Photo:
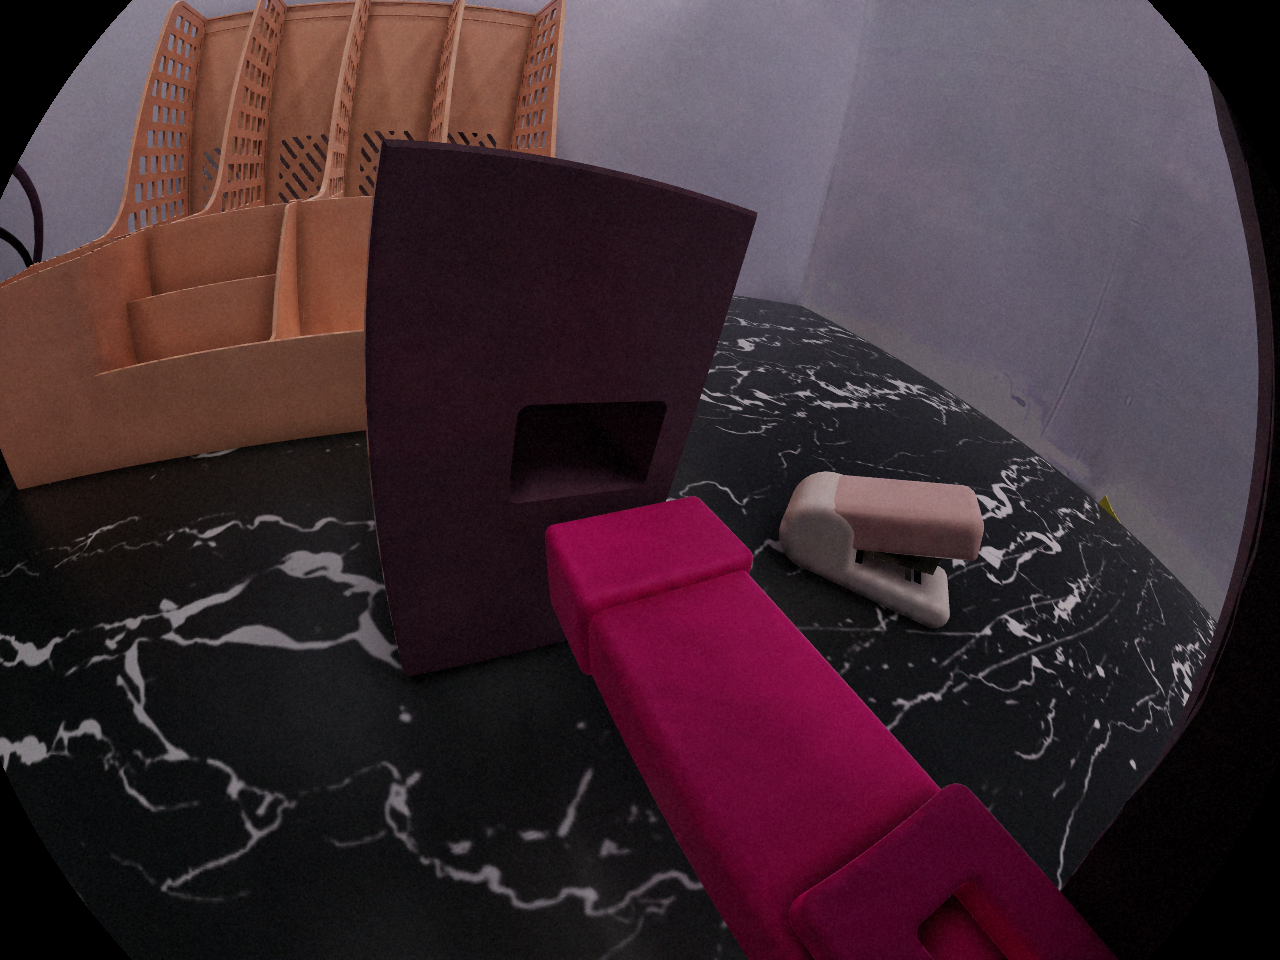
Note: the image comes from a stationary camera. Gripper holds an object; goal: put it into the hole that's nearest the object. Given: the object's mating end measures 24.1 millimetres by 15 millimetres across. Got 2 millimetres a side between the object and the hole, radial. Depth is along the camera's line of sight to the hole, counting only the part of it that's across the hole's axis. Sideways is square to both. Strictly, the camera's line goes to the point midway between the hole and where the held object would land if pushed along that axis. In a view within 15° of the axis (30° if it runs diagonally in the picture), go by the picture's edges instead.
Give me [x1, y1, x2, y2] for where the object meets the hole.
[200, 220, 940, 960]
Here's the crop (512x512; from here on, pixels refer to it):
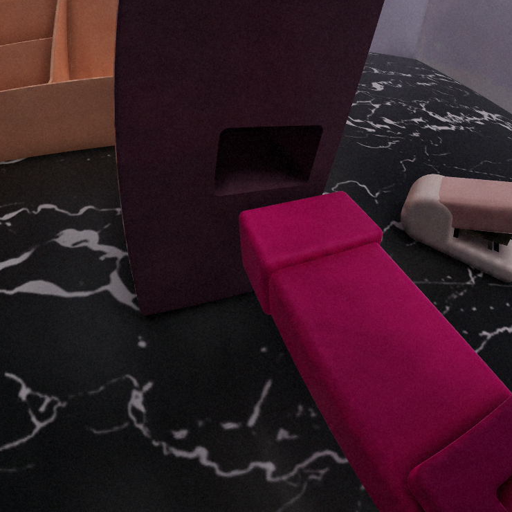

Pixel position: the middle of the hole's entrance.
(269, 160)

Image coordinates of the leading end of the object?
(292, 226)

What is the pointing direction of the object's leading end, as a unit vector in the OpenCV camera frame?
[-0.41, -0.49, 0.77]

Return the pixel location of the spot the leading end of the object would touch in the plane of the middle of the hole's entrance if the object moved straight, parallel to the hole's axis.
(257, 176)

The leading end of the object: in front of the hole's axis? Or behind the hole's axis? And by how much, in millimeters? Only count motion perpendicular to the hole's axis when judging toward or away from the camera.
Behind, 2.2 mm

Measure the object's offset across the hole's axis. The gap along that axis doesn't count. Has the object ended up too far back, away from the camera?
Yes

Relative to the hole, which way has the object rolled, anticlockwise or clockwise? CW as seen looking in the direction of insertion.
Anticlockwise

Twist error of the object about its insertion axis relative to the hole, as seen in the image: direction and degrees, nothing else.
counterclockwise 8.5°

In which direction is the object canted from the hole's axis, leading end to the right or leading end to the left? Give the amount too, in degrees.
Right, 1.4°

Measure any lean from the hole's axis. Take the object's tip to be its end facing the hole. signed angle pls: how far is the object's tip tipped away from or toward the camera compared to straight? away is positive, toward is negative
+9.3°
